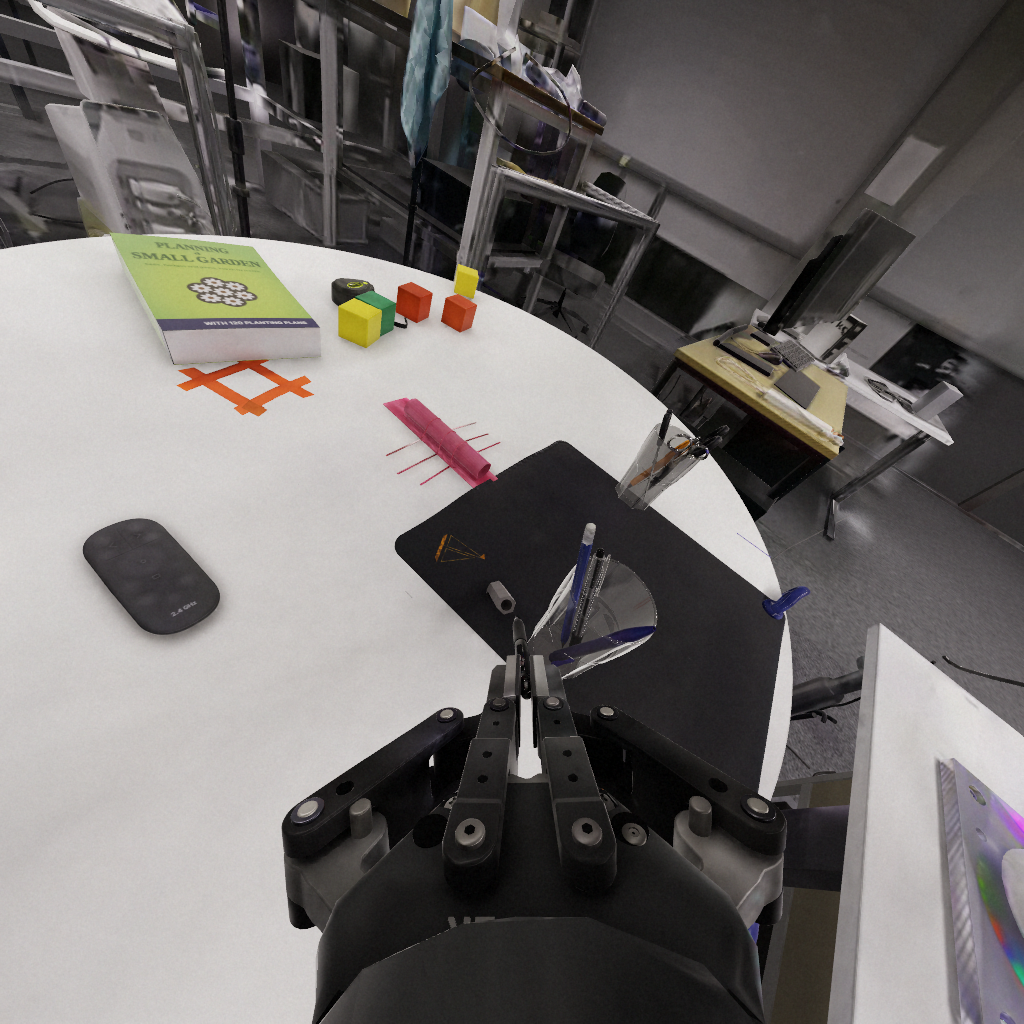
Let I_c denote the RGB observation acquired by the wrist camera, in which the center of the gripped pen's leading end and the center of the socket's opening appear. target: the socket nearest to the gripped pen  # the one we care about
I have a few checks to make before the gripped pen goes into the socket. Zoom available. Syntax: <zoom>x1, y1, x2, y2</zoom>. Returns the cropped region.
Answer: <zoom>470, 560, 570, 660</zoom>
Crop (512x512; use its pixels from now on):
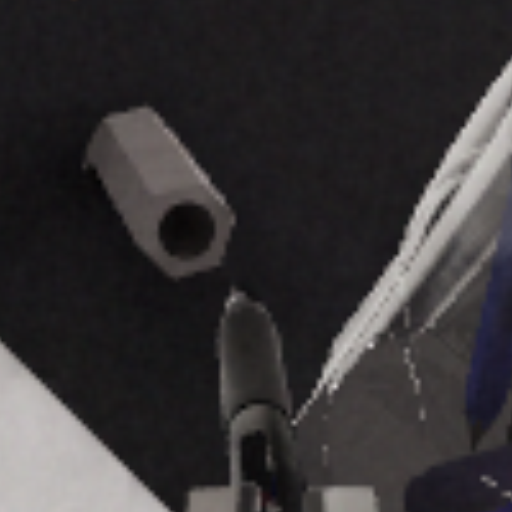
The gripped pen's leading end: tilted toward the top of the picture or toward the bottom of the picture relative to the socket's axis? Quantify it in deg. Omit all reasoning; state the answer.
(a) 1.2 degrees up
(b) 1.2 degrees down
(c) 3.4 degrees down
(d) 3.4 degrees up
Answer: c
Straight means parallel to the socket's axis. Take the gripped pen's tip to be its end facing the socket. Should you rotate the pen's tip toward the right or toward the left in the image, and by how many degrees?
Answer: Toward the left, 10.7°
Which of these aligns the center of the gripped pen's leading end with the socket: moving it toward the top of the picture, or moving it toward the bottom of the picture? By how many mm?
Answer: 2.0 mm down
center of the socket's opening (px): (186, 230)
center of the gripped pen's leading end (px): (241, 285)
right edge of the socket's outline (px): (215, 228)
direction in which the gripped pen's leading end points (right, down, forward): [-0.02, 0.01, 1.00]
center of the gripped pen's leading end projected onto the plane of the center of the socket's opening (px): (195, 218)
